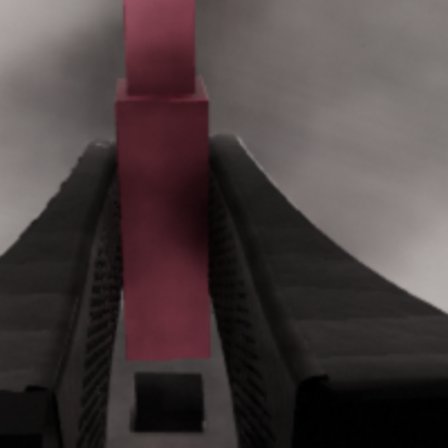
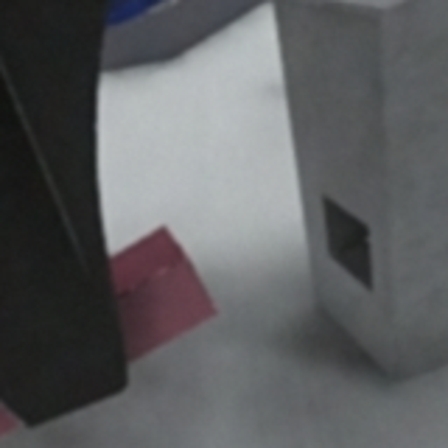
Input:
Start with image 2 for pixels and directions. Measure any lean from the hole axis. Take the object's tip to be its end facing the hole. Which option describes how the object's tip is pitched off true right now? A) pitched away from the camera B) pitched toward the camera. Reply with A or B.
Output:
B

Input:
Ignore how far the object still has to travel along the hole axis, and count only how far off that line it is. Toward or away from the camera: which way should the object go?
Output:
Away from the camera

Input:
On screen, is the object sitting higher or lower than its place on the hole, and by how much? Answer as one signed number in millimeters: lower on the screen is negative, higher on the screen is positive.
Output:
+7 mm

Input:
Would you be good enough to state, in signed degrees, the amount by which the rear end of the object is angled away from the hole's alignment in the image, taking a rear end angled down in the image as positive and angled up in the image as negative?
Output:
+8.3°
